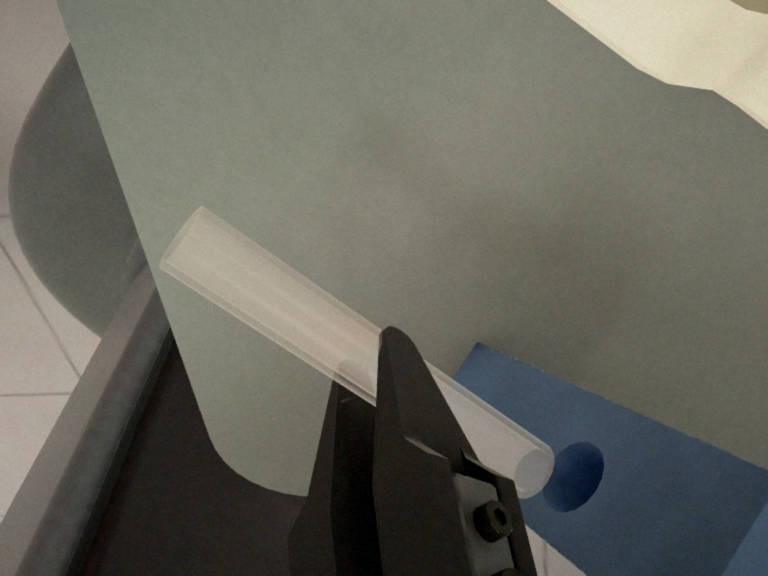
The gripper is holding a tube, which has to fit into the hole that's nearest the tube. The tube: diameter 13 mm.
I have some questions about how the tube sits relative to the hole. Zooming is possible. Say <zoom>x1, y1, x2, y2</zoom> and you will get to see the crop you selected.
<zoom>450, 366, 660, 576</zoom>
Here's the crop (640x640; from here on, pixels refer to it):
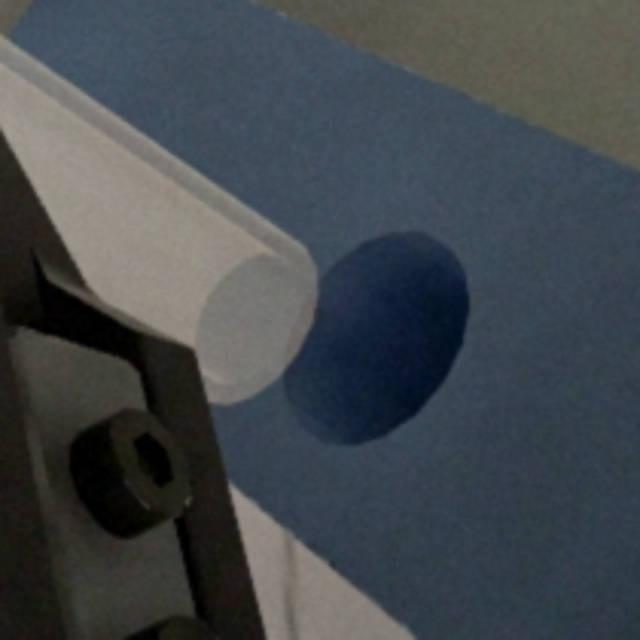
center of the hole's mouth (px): (373, 335)
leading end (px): (247, 318)
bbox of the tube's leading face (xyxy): [179, 235, 318, 403]
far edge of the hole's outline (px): (309, 292)
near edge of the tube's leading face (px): (297, 354)
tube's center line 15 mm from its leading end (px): (96, 217)
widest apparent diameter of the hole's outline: 233 px
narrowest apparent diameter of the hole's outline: 161 px
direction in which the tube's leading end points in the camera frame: [0.76, 0.55, 0.36]
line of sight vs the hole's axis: 50 degrees
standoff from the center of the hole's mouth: 15.0 mm
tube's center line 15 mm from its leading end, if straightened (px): (97, 213)
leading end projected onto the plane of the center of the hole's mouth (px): (386, 415)
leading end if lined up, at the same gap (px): (238, 239)
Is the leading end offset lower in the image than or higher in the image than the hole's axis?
lower
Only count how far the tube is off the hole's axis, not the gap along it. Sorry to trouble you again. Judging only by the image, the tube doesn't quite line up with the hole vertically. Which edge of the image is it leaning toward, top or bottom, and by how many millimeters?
Bottom, 4.2 mm
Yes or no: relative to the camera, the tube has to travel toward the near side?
No
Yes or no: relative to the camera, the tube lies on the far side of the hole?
No
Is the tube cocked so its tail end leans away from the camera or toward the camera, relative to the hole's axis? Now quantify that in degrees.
0 degrees
